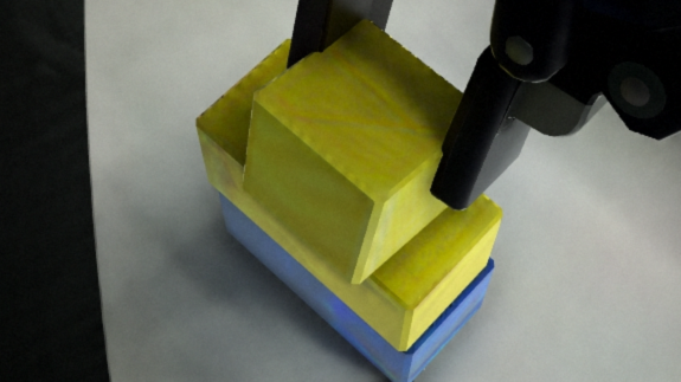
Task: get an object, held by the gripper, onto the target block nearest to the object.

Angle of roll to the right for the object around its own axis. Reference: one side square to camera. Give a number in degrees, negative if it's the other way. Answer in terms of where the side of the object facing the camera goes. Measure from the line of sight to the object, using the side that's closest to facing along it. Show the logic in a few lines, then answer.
Across its leading end, its midline runs from (292, 145) to (407, 244)
Square to the camera, that would run from (271, 173) to (425, 214)
So it's rolled about 31° to the left
So: -31

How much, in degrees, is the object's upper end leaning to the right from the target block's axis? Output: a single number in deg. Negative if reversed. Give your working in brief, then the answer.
Leading end at (348, 193)
20 mm back along its center line: (366, 128)
If it were straight, that would be at (349, 145)
The difference has a component of 15.8 px to the right
At about 5.68 px/mm, that's 15.8 / 5.68 = 2.8 mm
Its upper end leans asin(2.8 / 20) = 8° that way, so its leading end points to the left
So: 8

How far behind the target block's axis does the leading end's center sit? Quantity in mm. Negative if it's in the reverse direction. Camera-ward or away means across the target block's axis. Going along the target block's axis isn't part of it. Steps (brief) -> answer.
Leading end at (348, 193), target block at (347, 164)
Gap along the axis ≈ 5.7 mm
Pushed straight on, it lands at (348, 206)
Its miss has a component of 41.4 px toward the viewer
Scale that way ≈ 4.58 px/mm
Offset = 41.4 / 4.58 = 9.0 mm
So: -9.0

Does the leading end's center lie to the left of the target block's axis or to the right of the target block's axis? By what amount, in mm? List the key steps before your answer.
Leading end at (348, 193), target block at (347, 164)
Gap along the axis ≈ 5.7 mm
Pushed straight on, it lands at (348, 206)
Its miss has a component of 2.2 px to the right
Scale that way ≈ 5.08 px/mm
Offset = 2.2 / 5.08 = 0.4 mm
So: 0.4 mm right

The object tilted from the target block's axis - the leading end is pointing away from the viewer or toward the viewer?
Toward

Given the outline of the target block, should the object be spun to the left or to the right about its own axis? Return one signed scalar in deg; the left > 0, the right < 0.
0

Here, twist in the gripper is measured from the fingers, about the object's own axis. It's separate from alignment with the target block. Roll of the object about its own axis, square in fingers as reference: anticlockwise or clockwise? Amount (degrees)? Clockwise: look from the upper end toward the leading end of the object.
2° clockwise

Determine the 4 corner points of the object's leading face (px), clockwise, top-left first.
(237, 186), (343, 108), (456, 201), (354, 290)

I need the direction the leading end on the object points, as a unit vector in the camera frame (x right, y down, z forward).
[-0.17, 0.59, 0.79]
